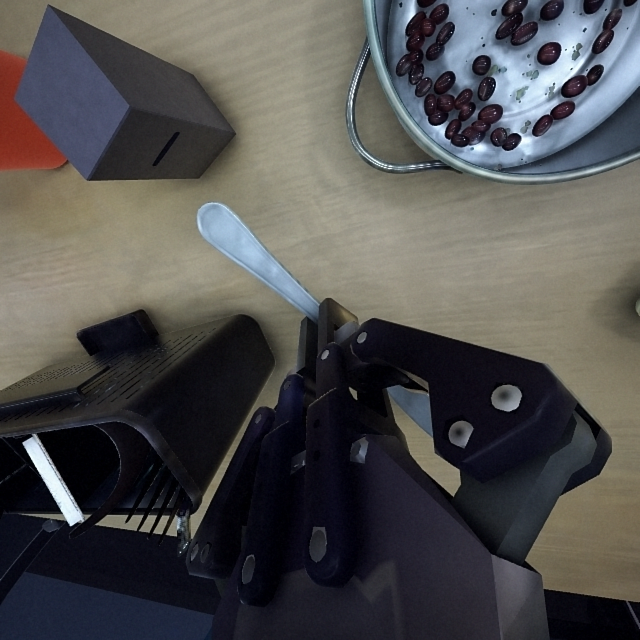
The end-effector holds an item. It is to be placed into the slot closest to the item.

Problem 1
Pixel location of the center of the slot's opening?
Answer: (165, 149)
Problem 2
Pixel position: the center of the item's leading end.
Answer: (199, 209)
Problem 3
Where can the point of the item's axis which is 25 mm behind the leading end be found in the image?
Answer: (243, 247)
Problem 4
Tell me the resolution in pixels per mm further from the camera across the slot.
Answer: 1.2
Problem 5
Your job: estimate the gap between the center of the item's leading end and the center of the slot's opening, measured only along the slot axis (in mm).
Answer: 30.1
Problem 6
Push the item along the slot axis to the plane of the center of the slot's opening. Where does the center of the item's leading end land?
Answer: (151, 149)
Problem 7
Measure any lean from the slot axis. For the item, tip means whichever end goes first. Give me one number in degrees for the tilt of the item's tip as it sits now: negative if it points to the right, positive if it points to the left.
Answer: +10°
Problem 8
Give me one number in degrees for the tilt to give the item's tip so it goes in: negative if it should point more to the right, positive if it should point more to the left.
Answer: -10°
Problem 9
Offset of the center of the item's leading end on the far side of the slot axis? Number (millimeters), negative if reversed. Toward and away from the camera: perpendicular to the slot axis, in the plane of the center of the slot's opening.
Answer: -6.2
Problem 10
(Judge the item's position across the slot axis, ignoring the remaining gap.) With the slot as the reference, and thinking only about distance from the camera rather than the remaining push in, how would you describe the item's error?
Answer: Closer to the camera than the target
